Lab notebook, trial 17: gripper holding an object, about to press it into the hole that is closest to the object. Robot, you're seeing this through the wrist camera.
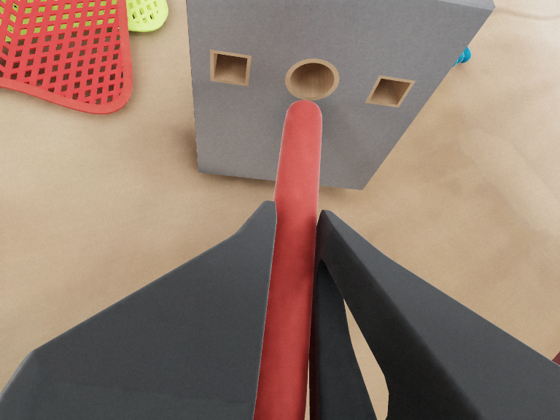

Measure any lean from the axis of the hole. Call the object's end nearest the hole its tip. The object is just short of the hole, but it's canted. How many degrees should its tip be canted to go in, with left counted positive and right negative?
+4°
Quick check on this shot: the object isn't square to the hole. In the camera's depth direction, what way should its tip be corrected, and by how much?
Toward the camera, 2°
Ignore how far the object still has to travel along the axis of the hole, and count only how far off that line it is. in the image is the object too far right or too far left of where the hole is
too far left
